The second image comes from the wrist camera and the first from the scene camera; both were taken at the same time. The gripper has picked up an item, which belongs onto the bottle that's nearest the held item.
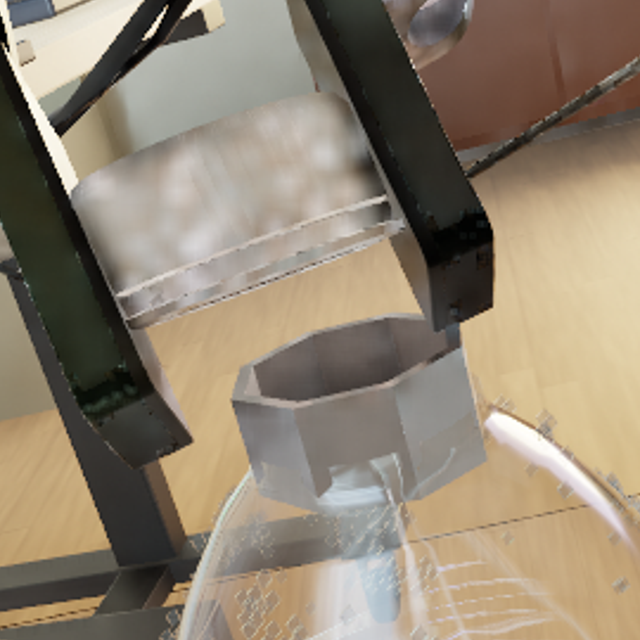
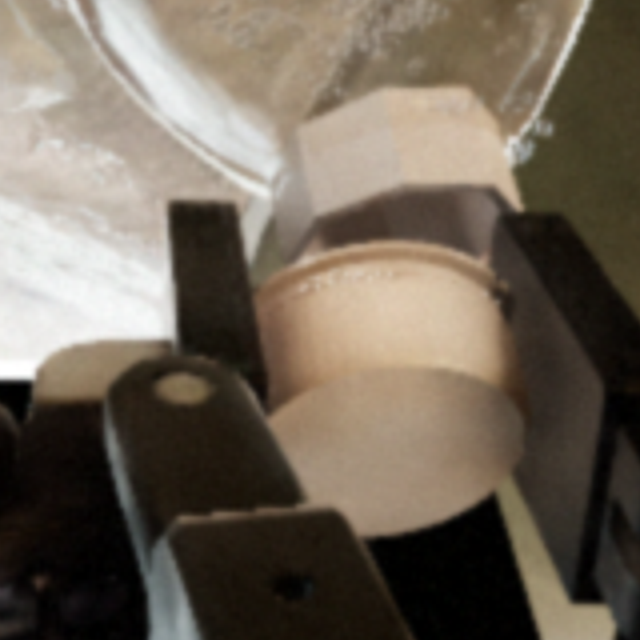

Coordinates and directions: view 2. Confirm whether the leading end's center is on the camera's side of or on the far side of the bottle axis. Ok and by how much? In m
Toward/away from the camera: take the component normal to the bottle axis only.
0.0002 m to the far side
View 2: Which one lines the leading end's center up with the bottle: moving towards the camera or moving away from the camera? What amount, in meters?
0.0002 m towards
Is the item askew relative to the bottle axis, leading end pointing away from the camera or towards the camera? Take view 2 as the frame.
away
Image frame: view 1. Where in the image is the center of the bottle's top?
[345, 357]
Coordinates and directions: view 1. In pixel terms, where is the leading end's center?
[265, 284]
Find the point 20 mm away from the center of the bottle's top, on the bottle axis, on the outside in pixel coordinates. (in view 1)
[293, 159]
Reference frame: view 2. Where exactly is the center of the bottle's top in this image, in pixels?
[404, 242]
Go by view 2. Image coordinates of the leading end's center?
[365, 343]
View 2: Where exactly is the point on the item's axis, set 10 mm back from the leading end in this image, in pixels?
[383, 423]
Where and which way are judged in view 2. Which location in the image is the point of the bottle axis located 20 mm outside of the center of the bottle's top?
[449, 425]
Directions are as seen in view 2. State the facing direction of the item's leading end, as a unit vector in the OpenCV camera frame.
[-0.08, -0.67, 0.74]
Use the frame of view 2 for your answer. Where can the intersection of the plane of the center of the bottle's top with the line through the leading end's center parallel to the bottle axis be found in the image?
[345, 256]
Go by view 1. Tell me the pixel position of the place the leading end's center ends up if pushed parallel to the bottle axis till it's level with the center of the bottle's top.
[292, 379]
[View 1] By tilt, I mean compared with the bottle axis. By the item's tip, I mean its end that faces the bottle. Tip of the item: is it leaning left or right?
Right.
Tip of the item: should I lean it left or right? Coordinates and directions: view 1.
Left.
